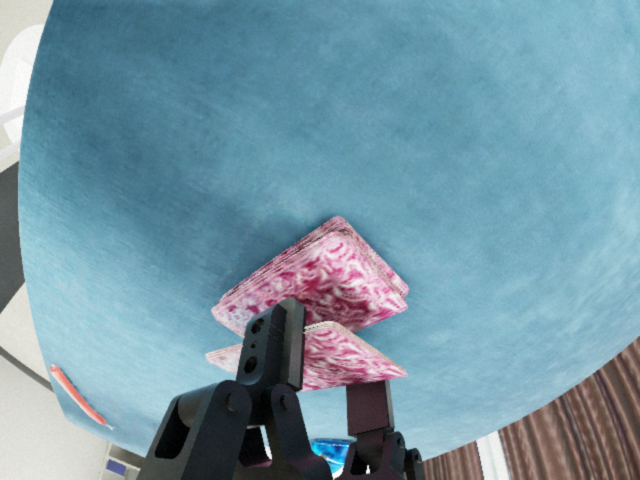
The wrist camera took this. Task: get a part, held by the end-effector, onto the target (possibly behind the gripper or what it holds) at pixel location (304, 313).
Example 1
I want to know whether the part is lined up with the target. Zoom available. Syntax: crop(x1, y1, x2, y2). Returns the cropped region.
crop(110, 100, 490, 480)
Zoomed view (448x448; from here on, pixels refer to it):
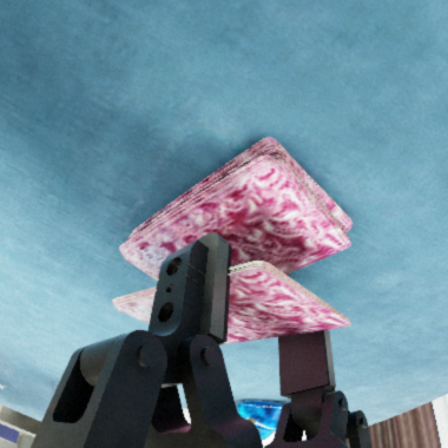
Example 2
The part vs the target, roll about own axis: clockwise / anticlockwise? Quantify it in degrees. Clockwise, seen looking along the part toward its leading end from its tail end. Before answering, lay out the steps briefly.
Across its leading end, its midline runs from (171, 282) to (268, 333)
Matched to the target, that would run from (172, 281) to (268, 333)
So it's rolled about 1° anticlockwise
Final answer: anticlockwise, 1°
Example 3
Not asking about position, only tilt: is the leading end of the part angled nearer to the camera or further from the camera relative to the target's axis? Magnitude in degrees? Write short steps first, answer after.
Leading end at (225, 311)
10 mm back along its center line: (221, 334)
If it were straight, that would be at (224, 332)
The difference has a component of 2.3 px further from the camera
At about 1.15 px/mm, that's 2.3 / 1.15 = 2.0 mm
Its tail end leans asin(2.0 / 10) = 12° that way, so its leading end points nearer to the camera
Final answer: nearer, 12°
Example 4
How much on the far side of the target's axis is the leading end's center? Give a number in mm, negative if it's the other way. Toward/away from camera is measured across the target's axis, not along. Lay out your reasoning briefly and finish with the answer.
Leading end at (225, 311), target at (229, 252)
Gap along the axis ≈ 25.2 mm
Pushed straight on, it lands at (228, 264)
Its miss has a component of 12.2 px further from the camera
Scale that way ≈ 1.43 px/mm
Offset = 12.2 / 1.43 = 8.5 mm
Final answer: 8.5
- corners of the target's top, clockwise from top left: (116, 252), (271, 156), (350, 245), (202, 311)
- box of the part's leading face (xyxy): [127, 263, 343, 338]
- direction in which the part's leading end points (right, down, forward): [0.13, -0.72, 0.69]
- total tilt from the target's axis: 13°
